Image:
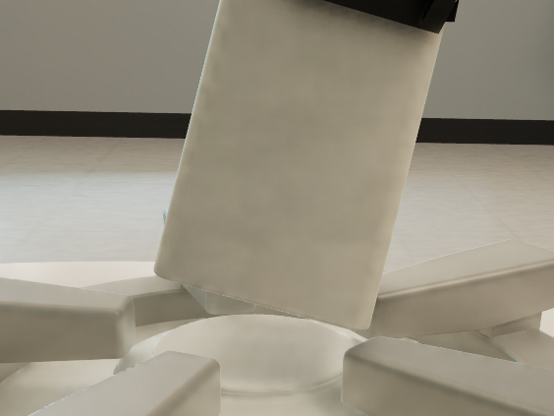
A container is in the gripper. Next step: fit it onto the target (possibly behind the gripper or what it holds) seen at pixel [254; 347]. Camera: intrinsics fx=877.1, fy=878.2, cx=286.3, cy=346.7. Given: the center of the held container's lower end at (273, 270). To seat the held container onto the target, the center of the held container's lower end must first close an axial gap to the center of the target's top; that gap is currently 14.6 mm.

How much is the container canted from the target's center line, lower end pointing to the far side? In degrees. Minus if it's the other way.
4
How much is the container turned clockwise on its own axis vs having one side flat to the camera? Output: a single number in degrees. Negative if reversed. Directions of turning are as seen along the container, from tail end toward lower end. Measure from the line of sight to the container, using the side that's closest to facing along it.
3
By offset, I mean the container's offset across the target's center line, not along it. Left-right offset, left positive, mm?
-3.1 mm
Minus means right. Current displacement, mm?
-3.1 mm
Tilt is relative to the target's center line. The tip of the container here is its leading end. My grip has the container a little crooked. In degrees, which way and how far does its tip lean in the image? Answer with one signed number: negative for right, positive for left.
12°
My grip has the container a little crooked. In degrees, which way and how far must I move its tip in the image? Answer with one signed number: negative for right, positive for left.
-12°
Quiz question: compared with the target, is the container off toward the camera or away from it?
Toward it
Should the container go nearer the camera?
No
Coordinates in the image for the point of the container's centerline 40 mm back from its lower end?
(333, 29)
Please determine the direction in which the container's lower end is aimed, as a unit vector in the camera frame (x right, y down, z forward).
[-0.23, 0.88, 0.42]
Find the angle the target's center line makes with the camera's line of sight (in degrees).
68 deg
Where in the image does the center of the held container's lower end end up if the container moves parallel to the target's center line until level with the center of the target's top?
(272, 349)
